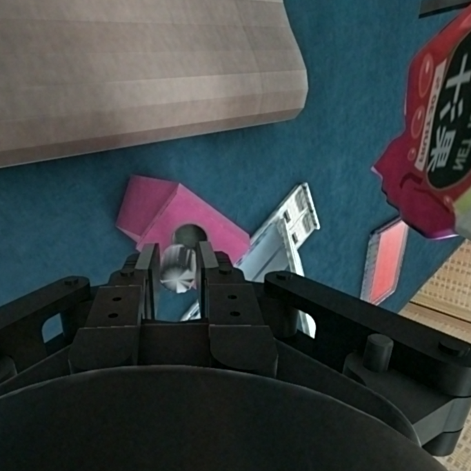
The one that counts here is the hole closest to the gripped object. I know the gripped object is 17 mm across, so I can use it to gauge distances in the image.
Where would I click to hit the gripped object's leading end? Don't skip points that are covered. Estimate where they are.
(179, 259)
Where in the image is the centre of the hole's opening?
(190, 240)
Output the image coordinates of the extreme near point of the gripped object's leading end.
(182, 243)
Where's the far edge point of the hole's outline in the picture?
(187, 255)
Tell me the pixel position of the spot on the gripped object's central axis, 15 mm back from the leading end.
(177, 275)
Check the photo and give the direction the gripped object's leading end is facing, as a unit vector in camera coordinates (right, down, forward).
[0.12, -0.56, 0.82]
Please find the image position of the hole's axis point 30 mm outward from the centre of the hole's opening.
(185, 266)
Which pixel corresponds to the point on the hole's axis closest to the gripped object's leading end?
(186, 265)
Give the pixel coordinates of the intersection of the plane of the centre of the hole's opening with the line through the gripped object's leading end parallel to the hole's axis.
(184, 234)
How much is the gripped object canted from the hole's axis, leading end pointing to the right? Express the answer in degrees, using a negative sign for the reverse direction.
-1
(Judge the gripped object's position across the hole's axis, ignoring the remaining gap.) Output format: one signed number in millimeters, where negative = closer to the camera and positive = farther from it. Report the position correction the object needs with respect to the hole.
3
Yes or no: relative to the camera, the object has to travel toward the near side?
No
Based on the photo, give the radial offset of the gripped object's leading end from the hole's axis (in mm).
4 mm
